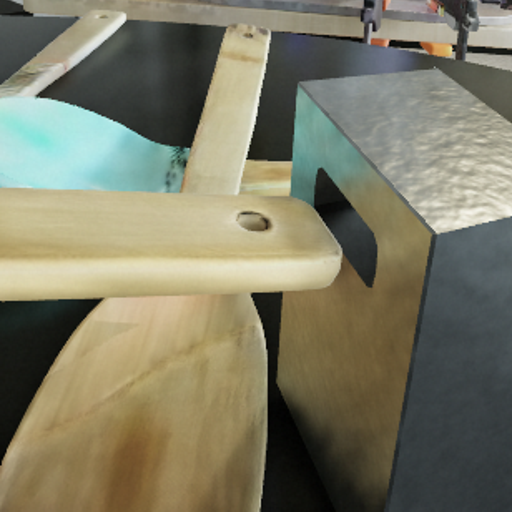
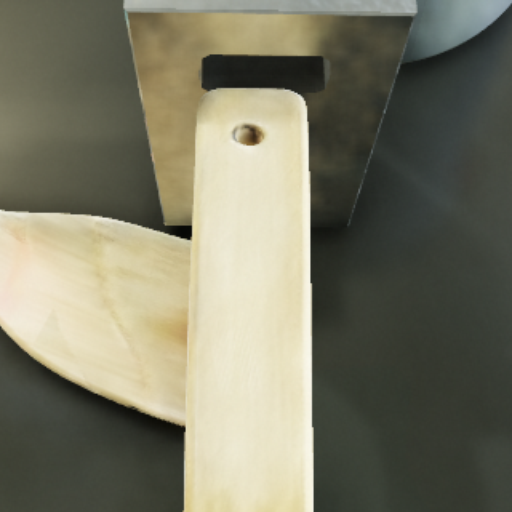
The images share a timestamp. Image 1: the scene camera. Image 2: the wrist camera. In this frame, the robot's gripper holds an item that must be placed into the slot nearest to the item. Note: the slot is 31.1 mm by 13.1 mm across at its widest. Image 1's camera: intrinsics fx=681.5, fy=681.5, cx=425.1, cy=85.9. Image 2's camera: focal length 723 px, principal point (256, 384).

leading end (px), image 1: (326, 238)
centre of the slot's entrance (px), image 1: (343, 224)
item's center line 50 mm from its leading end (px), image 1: (63, 248)
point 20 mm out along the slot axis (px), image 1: (248, 244)
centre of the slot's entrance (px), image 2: (264, 74)
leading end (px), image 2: (252, 96)
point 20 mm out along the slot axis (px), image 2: (265, 149)
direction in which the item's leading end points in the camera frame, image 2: [0.00, -0.89, 0.45]
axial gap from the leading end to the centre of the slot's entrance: 2.2 mm
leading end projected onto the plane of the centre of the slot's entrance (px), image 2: (252, 89)
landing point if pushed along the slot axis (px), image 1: (335, 236)

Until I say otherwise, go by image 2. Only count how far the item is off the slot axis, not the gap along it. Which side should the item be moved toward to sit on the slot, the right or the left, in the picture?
right

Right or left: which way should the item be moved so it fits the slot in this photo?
right

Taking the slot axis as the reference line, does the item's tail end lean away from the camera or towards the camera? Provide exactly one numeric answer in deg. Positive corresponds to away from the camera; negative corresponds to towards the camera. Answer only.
-11

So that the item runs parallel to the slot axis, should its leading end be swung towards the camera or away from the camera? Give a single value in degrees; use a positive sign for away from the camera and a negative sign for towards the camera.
-11

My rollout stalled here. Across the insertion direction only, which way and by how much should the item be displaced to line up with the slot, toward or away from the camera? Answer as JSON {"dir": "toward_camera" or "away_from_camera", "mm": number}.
{"dir": "toward_camera", "mm": 5.0}
